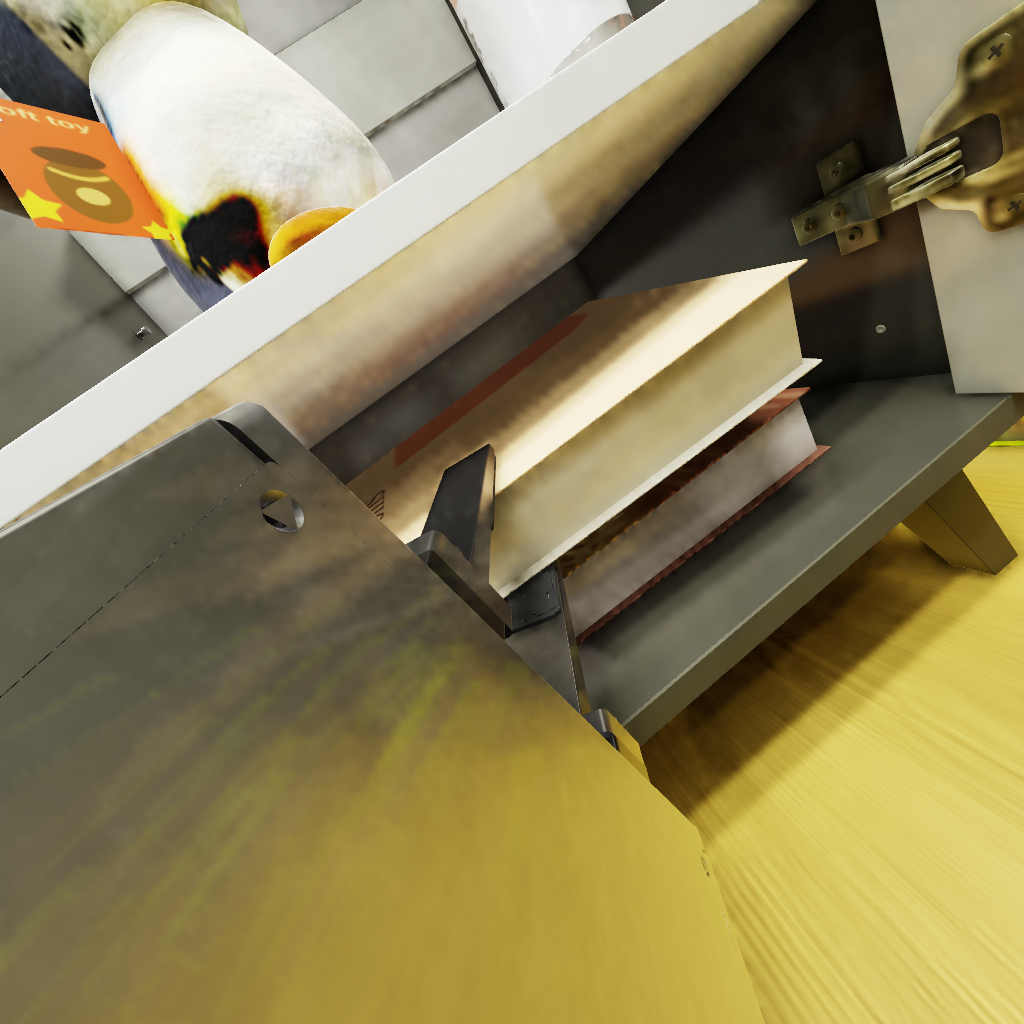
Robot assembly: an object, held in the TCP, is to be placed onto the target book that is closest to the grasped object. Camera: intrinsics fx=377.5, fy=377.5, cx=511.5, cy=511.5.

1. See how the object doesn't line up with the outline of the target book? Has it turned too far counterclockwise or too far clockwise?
clockwise

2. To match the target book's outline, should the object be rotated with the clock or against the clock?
against

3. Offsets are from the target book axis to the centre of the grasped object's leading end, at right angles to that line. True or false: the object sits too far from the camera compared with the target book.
False

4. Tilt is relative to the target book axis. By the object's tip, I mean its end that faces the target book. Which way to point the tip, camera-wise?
Toward the camera.

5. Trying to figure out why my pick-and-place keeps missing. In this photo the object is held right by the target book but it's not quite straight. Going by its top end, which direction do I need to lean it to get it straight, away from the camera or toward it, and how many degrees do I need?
Away from the camera, 11°

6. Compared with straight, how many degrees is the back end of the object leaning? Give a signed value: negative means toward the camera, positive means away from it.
-11°
